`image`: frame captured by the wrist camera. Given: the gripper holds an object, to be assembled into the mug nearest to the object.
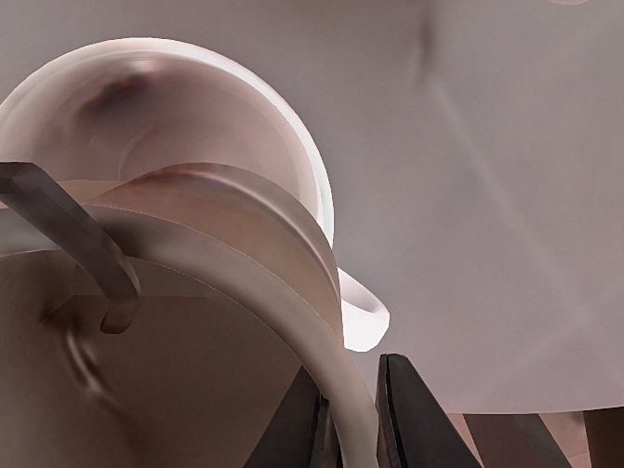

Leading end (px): (207, 294)
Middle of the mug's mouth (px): (152, 224)
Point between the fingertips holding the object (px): (351, 391)
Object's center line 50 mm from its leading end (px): (153, 385)
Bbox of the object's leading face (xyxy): [71, 162, 340, 415]
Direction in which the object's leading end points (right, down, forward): [-0.03, -0.20, 0.98]
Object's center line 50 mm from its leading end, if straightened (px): (158, 382)
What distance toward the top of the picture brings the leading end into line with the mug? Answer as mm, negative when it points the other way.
+16
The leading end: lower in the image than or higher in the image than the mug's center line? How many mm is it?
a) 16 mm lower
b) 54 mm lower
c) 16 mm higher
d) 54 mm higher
a
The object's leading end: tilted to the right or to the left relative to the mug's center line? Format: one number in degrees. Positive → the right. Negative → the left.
+1
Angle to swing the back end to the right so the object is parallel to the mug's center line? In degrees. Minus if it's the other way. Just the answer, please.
+1
